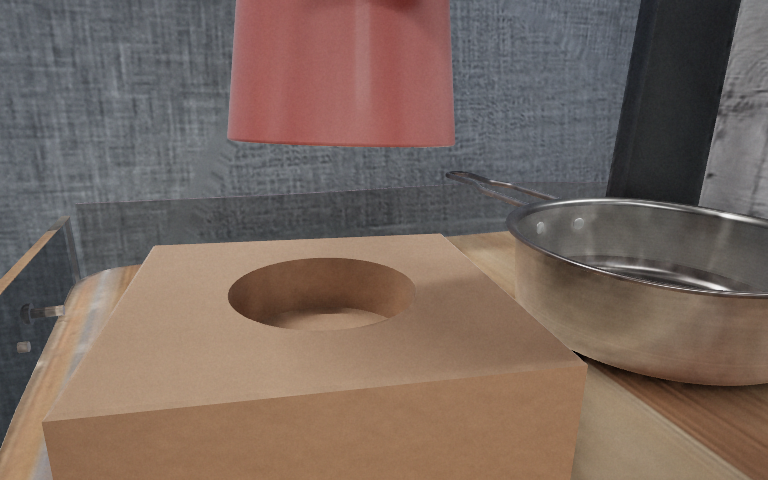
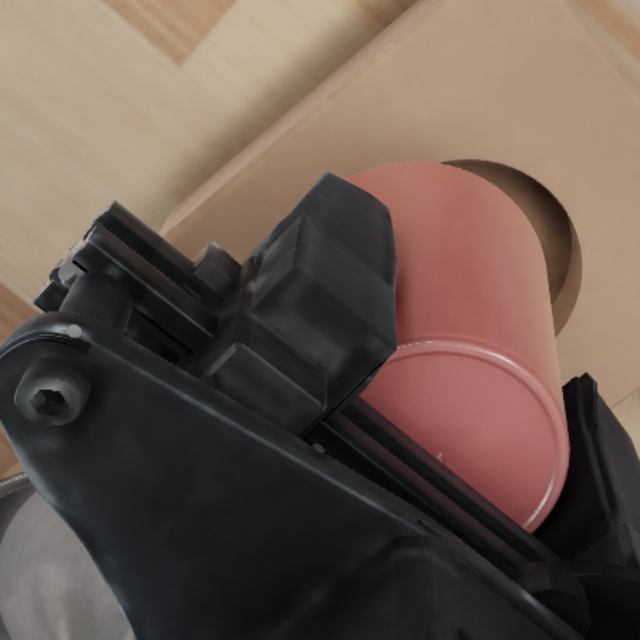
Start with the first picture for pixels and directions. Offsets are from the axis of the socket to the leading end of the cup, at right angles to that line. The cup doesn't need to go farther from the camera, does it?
Yes, it does.
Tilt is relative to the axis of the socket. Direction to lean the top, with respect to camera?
Toward the camera.
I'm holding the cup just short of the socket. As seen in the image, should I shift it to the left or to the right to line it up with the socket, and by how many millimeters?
To the left, 4.2 mm
